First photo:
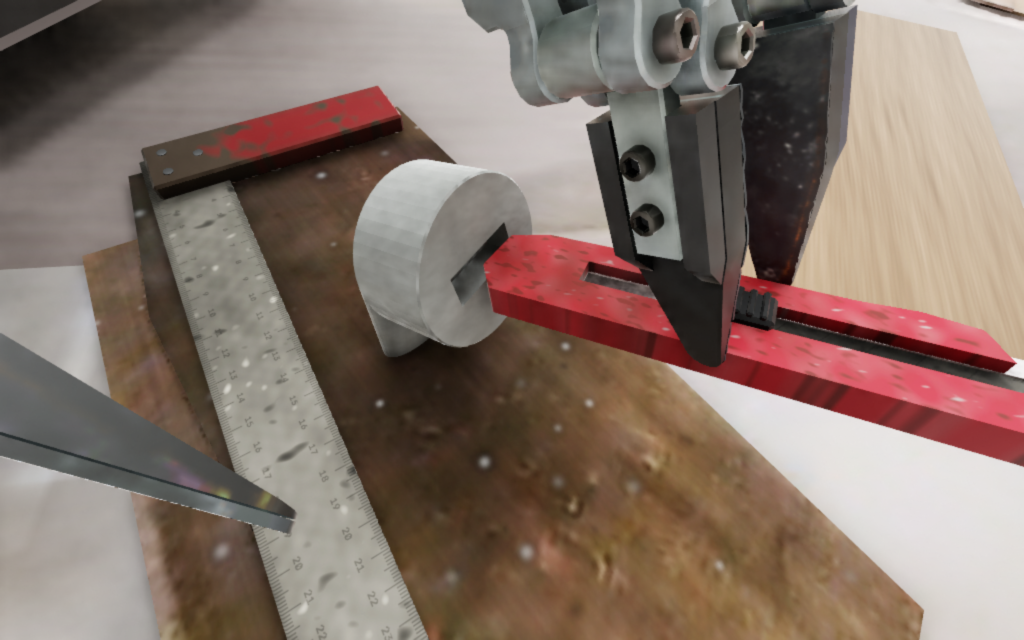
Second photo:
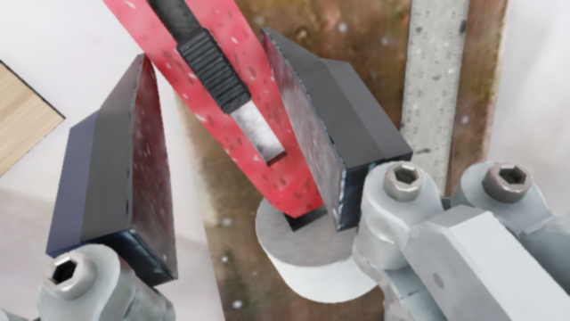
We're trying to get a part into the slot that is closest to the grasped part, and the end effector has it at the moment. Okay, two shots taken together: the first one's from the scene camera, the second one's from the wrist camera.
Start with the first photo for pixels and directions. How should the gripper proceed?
Swing the part's tail end 10° toward the viewer, pivoting on its leading end. Turn it 4° anticlockwise, as seen from its tail end. Then push it straight in.
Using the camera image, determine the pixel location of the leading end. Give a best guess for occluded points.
[493, 266]
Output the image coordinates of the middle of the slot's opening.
[483, 263]
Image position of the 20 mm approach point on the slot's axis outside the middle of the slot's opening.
[537, 280]
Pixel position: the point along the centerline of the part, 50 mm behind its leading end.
[659, 310]
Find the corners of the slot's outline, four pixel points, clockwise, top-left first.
[504, 221], [512, 249], [462, 306], [450, 279]
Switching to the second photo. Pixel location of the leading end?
[315, 200]
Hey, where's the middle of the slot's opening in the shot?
[317, 206]
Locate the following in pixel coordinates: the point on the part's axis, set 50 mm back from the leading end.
[247, 100]
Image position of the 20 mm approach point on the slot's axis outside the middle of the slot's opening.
[303, 172]
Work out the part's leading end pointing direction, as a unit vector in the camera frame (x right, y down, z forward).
[0.48, 0.70, 0.53]
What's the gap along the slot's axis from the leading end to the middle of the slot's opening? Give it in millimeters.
3.9 mm
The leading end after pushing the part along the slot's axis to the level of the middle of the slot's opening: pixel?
[318, 206]
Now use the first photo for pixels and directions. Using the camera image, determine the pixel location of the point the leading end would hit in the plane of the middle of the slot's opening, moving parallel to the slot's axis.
[483, 263]
